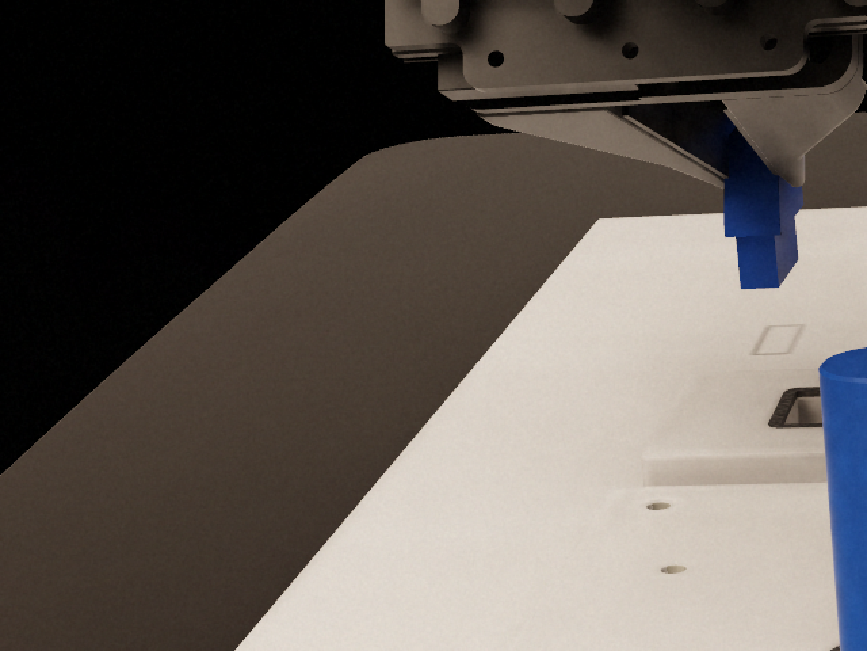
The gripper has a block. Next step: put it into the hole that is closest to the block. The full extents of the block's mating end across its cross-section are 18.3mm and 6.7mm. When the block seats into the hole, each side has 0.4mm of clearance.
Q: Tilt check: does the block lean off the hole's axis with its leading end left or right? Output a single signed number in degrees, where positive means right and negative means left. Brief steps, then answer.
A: Leading end at (770, 274)
20 mm back along its center line: (759, 161)
If it were straight, that would be at (761, 161)
The difference has a component of 1.6 px left
At about 5.87 px/mm, that's 1.6 / 5.87 = 0.3 mm
Its top leans asin(0.3 / 20) = 1° that way, so its leading end points right
Answer: 1

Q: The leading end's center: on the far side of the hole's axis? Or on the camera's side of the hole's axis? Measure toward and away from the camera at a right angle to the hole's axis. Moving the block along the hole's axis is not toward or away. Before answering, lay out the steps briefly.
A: Leading end at (770, 274), hole at (809, 406)
Gap along the axis ≈ 21.9 mm
Pushed straight in, it lands at (779, 395)
Its miss has a component of 13.7 px away from the camera
Scale that way ≈ 1.64 px/mm
Offset = 13.7 / 1.64 = 8.4 mm
Answer: Far side

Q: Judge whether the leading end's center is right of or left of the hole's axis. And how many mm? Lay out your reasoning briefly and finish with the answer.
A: Leading end at (770, 274), hole at (809, 406)
Gap along the axis ≈ 21.9 mm
Pushed straight in, it lands at (779, 395)
Its miss has a component of 29.1 px left
Scale that way ≈ 5.8 px/mm
Offset = 29.1 / 5.8 = 5.0 mm
Answer: Left, 5.0 mm

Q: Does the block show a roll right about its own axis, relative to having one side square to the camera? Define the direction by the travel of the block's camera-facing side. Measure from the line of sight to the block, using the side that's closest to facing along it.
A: No

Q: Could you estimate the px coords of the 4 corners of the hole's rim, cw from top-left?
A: (796, 390), (838, 389), (824, 422), (780, 424)

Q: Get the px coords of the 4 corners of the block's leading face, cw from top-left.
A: (761, 260), (798, 259), (778, 287), (740, 289)

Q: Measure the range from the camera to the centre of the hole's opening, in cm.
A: 52.3 cm

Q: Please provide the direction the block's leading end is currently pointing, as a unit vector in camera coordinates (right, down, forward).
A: [0.12, 0.96, 0.26]

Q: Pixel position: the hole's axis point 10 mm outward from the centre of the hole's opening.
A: (805, 350)

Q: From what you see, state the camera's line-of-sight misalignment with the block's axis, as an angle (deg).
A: 75°
